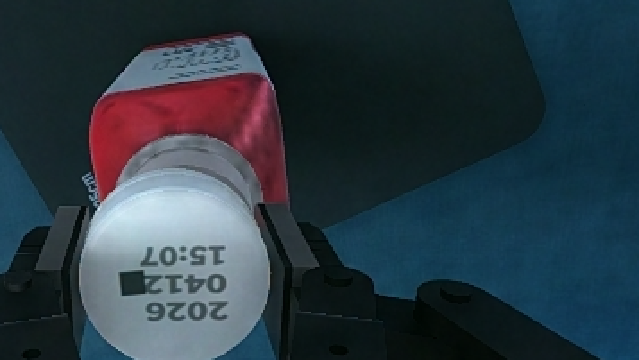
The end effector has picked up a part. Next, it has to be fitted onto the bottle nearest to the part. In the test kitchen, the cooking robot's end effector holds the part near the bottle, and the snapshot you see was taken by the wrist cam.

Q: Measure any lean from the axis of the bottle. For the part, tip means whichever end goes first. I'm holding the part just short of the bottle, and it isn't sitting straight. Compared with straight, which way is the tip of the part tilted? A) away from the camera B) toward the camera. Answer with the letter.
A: A
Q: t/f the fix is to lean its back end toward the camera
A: false
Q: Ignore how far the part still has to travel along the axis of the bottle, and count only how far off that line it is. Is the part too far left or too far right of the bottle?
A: left
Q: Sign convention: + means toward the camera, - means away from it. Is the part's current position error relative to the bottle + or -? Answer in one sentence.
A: The error is -.
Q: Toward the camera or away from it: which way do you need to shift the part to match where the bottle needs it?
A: Toward
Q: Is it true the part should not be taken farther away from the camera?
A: Yes
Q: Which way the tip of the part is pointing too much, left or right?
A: It points too much to the left.
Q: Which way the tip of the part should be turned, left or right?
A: It should be turned to the right.
